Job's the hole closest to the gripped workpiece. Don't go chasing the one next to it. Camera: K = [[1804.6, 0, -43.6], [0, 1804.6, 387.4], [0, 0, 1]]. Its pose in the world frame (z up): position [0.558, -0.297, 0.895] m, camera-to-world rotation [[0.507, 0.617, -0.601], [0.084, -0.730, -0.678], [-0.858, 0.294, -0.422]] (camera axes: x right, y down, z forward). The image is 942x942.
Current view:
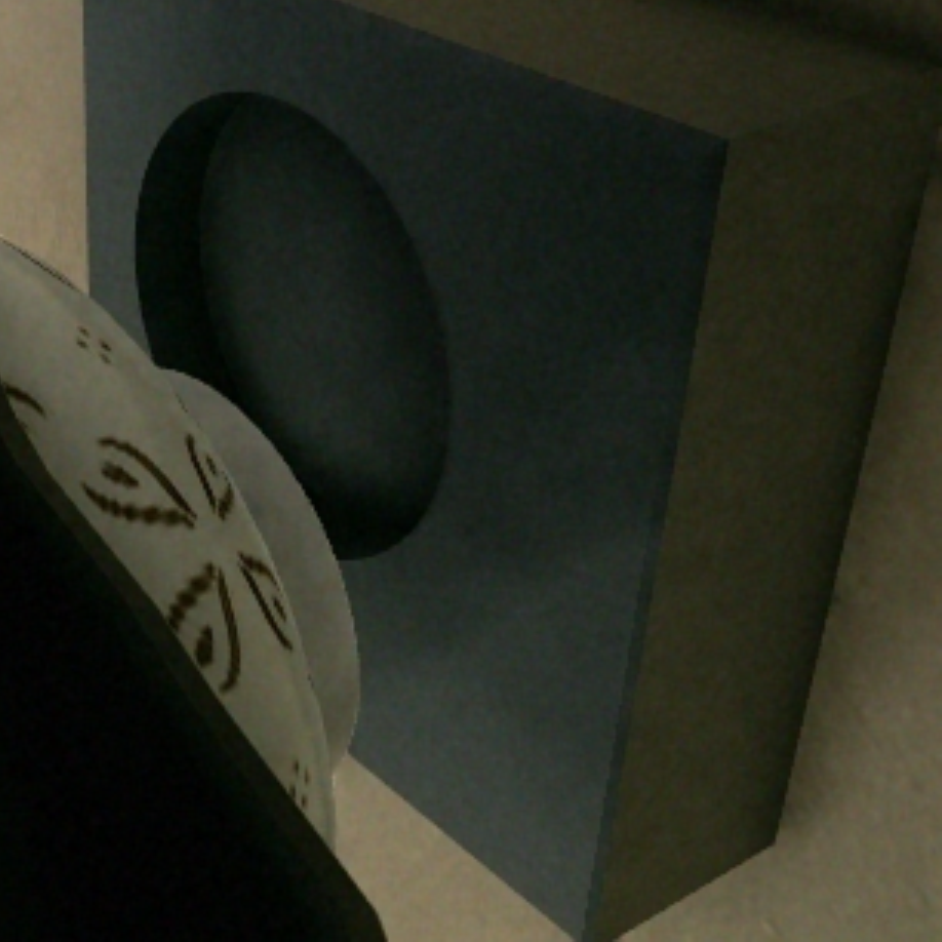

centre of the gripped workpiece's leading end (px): (213, 579)
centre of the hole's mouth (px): (276, 330)
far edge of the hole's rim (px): (162, 386)
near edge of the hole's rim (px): (420, 259)
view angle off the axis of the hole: 55°
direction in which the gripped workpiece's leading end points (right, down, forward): [0.86, -0.28, 0.42]
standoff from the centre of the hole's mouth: 30.8 mm
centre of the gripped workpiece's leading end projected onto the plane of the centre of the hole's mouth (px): (426, 489)
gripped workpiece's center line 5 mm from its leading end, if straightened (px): (176, 595)
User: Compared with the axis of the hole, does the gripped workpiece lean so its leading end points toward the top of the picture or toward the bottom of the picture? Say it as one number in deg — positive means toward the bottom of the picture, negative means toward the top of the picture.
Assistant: 1
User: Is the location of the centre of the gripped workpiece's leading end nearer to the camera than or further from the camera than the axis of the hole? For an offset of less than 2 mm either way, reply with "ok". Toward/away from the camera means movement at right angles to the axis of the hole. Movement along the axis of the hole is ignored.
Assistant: nearer
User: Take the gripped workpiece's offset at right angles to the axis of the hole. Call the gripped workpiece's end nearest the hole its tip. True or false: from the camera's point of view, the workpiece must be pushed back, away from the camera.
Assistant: True
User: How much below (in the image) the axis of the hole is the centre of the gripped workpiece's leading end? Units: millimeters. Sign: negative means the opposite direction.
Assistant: 24.2
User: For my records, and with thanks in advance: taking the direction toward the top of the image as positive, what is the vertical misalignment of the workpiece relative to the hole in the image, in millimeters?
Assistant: -24.2 mm
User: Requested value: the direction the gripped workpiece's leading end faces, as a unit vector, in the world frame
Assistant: [0.01, -0.01, -1.00]
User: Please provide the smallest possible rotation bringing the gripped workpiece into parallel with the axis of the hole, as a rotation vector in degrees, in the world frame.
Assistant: [0, 1, 0]
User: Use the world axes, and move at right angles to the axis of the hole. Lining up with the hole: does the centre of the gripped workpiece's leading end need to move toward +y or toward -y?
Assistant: +y
